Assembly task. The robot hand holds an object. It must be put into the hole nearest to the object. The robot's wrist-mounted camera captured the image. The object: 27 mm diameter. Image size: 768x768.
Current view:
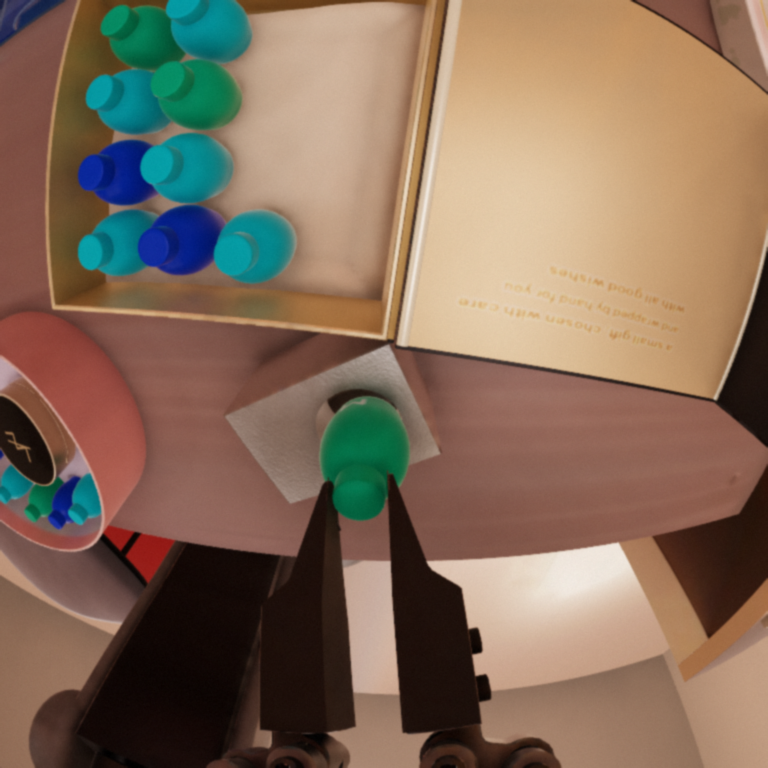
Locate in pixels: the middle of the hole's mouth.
(359, 427)
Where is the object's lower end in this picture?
(368, 426)
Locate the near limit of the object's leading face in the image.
(371, 394)
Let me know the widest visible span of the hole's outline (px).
87 px
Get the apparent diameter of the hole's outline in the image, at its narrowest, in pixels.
73 px
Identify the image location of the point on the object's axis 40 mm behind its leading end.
(358, 499)
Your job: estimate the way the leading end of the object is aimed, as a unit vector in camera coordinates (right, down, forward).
[0.02, -0.35, 0.93]
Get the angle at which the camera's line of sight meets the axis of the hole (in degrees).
34 deg
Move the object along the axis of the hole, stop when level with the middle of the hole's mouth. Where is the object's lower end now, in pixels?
(368, 422)
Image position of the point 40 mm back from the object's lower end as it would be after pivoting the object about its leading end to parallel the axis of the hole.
(361, 511)
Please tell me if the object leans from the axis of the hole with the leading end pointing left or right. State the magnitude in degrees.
Right, 1 deg
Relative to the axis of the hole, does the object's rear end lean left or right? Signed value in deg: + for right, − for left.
-1
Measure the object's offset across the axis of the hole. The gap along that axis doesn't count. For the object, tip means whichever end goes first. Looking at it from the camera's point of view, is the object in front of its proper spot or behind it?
front
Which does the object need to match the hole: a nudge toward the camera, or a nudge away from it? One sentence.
It needs a nudge away from the camera.
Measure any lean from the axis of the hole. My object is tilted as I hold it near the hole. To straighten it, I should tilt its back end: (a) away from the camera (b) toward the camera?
a
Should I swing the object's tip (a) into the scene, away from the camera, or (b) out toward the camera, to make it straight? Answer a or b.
b
